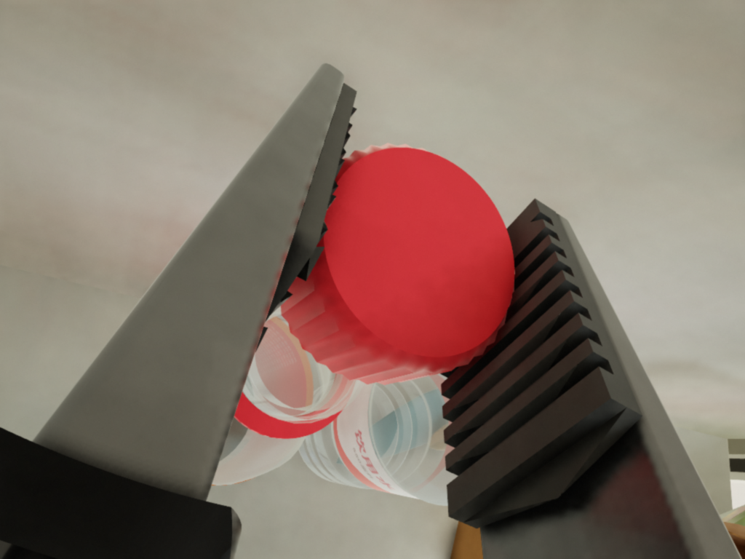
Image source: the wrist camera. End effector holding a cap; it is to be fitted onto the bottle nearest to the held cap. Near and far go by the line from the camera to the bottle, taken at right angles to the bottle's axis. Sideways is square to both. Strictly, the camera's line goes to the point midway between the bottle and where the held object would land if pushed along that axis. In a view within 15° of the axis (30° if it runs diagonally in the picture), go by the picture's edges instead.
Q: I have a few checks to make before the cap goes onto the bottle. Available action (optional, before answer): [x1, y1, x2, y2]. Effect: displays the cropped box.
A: [200, 120, 540, 460]
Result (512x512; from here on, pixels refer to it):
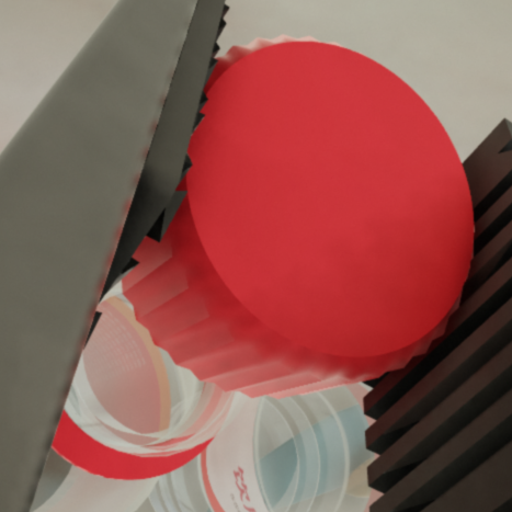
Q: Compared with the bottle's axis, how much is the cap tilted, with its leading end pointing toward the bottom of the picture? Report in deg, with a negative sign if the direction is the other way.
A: 1
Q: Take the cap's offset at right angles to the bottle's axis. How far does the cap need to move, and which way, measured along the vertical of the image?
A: 6.0 mm toward the bottom
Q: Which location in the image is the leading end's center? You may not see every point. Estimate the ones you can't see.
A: (256, 244)
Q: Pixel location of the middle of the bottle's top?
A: (168, 349)
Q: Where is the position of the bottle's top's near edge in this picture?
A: (80, 395)
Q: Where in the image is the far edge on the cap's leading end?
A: (367, 191)
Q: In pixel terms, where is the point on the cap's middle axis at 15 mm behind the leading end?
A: (333, 196)
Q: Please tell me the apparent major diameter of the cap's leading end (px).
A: 309 px
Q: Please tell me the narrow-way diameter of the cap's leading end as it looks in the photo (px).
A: 268 px
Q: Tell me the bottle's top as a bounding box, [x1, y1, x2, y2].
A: [69, 254, 256, 451]
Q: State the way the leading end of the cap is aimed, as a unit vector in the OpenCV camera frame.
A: [-0.43, 0.27, 0.86]
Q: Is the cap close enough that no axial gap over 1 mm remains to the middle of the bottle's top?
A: no
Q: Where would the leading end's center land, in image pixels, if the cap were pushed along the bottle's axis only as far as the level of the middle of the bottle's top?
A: (157, 302)
